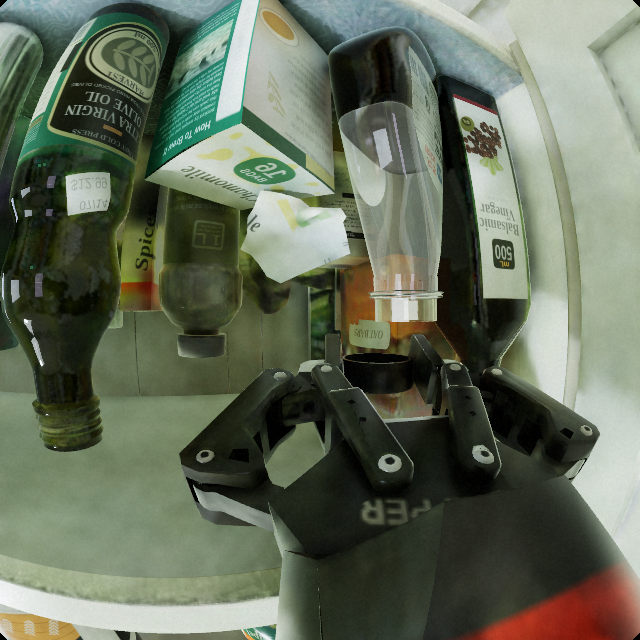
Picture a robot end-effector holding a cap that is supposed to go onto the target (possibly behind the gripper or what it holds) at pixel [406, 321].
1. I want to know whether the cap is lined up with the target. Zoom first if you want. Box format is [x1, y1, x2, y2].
[290, 280, 480, 470]
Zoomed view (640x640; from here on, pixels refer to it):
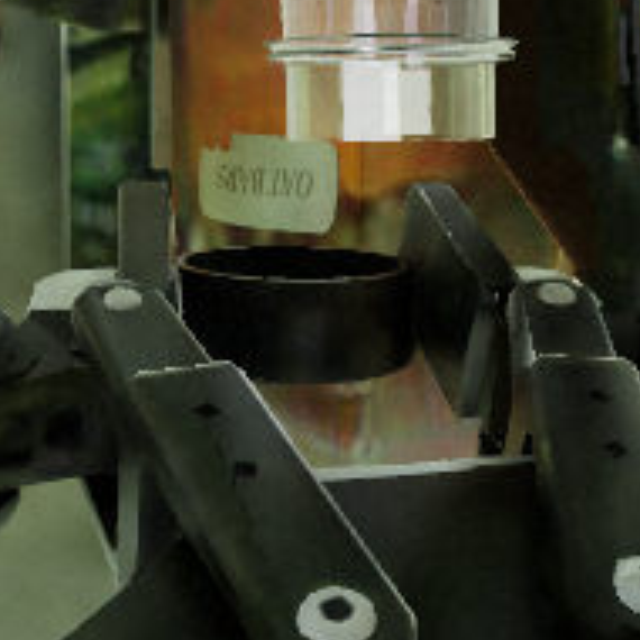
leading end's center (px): (294, 259)
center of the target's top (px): (391, 139)
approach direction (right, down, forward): [-0.01, -1.00, -0.02]
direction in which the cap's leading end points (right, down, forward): [-0.01, -1.00, -0.03]
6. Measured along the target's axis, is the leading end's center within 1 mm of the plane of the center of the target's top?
no
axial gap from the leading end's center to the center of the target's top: 19 mm
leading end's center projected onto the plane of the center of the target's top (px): (294, 140)
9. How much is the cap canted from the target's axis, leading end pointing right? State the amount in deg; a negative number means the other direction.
0
